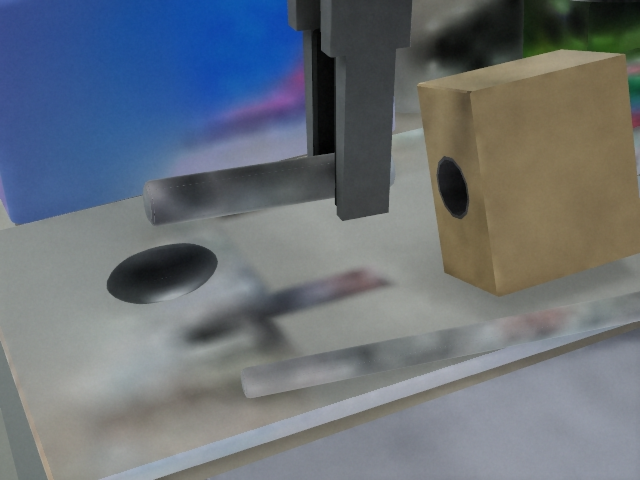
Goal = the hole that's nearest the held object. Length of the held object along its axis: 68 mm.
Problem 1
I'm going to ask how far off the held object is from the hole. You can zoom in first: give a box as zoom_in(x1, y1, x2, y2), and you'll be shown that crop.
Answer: zoom_in(210, 10, 530, 330)
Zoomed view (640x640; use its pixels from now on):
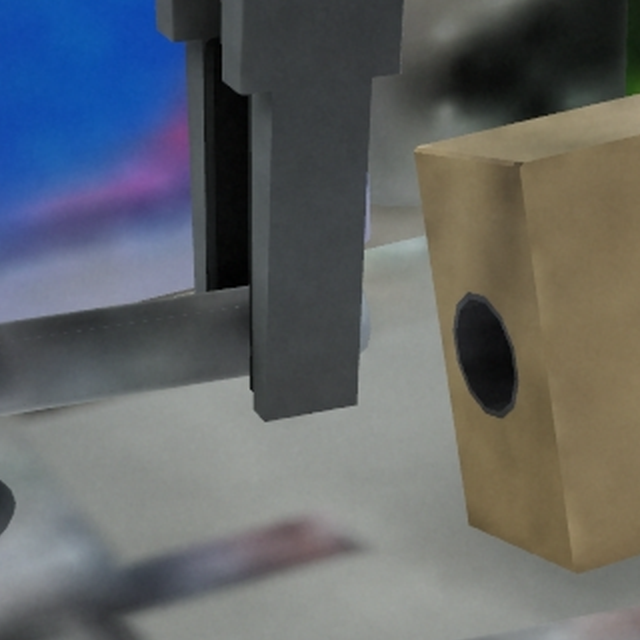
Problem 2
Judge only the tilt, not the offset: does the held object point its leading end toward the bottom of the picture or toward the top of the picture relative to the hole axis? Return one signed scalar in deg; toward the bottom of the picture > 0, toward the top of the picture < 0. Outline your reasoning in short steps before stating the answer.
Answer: Leading end at (356, 313)
50 mm back along its center line: (6, 368)
If it were straight, that would be at (13, 403)
The difference has a component of 35.8 px toward the top of the picture
At about 7.71 px/mm, that's 35.8 / 7.71 = 4.6 mm
Its rear end leans asin(4.6 / 50) = 5° that way, so its leading end points toward the bottom of the picture
Final answer: 5
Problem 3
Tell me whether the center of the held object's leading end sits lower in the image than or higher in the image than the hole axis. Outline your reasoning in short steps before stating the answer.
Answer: Leading end at (356, 313), hole at (485, 355)
Gap along the axis ≈ 18.2 mm
Pushed straight in, it lands at (472, 283)
Its miss has a component of 72.7 px toward the top of the picture
Scale that way ≈ 7.14 px/mm
Offset = 72.7 / 7.14 = 10.2 mm
Final answer: higher
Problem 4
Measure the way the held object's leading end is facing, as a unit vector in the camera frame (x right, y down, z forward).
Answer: [0.93, -0.16, 0.34]
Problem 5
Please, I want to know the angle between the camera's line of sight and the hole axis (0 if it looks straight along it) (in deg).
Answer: 64 deg
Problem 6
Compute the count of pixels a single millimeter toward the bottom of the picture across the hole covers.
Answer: 7.1
